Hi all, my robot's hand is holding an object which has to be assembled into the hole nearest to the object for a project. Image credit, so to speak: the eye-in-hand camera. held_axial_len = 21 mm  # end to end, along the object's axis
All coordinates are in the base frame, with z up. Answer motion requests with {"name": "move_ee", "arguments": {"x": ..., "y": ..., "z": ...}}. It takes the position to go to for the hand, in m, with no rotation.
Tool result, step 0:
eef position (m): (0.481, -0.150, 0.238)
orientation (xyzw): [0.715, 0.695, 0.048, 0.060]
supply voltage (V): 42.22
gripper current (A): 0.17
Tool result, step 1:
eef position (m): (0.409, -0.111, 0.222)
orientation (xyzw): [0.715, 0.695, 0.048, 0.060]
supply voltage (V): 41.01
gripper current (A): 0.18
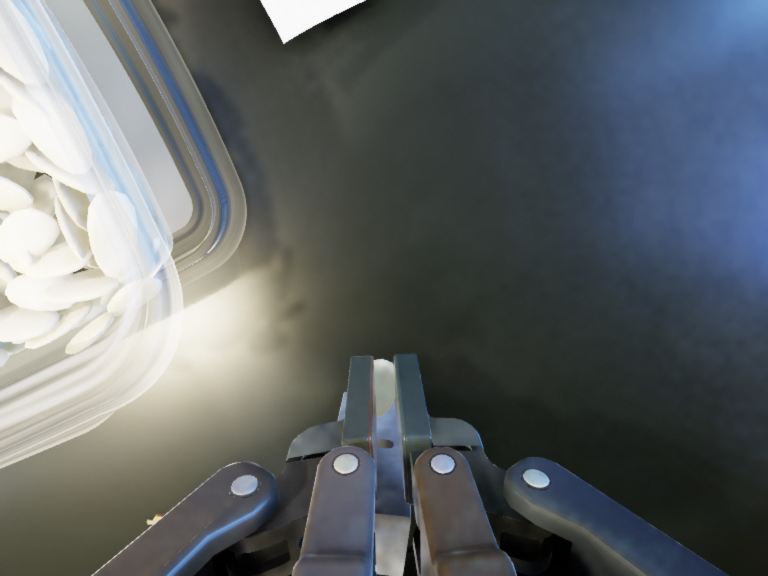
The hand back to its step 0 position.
{"name": "move_ee", "arguments": {"x": 0.481, "y": -0.150, "z": 0.238}}
